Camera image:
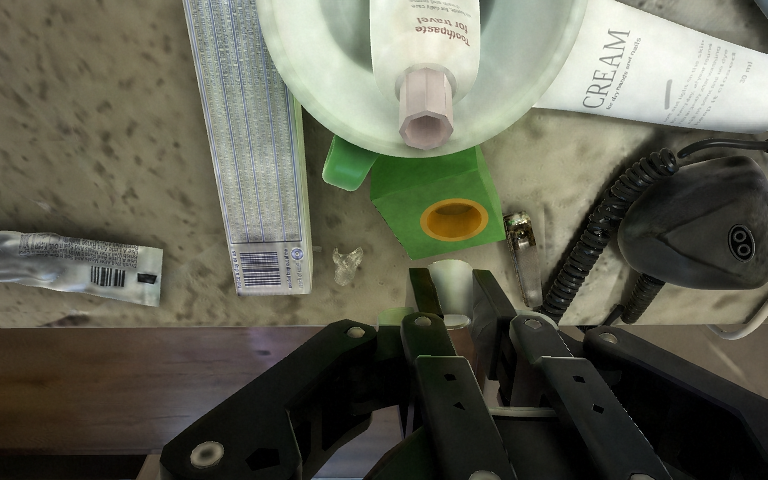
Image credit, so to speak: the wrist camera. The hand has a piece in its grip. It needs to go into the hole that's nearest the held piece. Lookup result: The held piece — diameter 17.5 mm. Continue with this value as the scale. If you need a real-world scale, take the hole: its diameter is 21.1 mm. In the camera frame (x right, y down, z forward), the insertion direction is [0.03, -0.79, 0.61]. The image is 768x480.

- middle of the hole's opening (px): (453, 221)
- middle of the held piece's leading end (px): (448, 270)
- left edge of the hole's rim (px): (426, 223)
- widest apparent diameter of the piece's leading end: 49 px
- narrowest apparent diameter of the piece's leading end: 24 px
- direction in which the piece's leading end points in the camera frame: [0.01, -0.84, 0.55]
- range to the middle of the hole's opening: 18.6 cm
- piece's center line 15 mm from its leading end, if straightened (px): (450, 307)
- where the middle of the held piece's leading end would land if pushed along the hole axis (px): (445, 222)

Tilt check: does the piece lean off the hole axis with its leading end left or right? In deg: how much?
left, 0.4°

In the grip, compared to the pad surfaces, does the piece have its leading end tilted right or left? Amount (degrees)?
right, 0.9°
